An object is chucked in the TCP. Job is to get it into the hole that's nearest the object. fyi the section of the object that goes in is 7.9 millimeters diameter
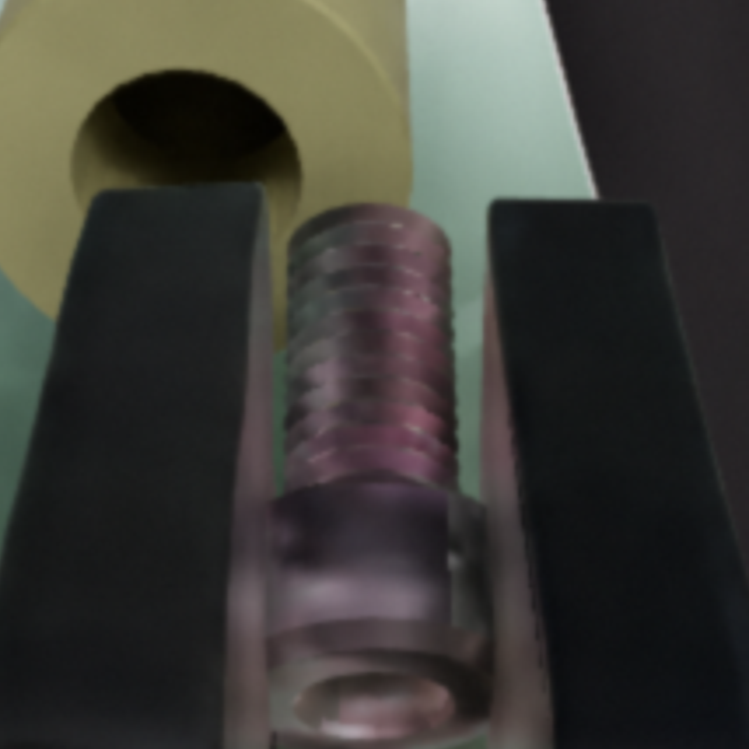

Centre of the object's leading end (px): [369, 254]
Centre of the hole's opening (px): [187, 176]
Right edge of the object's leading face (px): [451, 258]
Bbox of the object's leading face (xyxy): [286, 202, 451, 302]
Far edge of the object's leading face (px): [359, 302]
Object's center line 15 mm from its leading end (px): [372, 527]
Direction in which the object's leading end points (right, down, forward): [-0.03, -0.85, 0.53]
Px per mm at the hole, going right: 19.7
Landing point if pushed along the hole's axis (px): [369, 180]
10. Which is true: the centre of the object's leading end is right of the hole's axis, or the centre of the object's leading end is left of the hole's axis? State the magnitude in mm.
9.3 mm right
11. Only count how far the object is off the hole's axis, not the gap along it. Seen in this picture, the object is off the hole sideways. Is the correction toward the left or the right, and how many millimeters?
Toward the left, 9.3 mm
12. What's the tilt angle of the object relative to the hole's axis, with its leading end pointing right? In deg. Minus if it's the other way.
-3
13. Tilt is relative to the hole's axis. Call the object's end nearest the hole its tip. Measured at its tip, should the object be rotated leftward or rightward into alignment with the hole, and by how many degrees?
Rightward, 3°
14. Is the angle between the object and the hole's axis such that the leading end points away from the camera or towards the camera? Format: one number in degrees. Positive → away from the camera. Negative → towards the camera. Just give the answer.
-25
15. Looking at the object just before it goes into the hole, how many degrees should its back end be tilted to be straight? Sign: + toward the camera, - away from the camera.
+25°
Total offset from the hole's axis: 9.3 mm
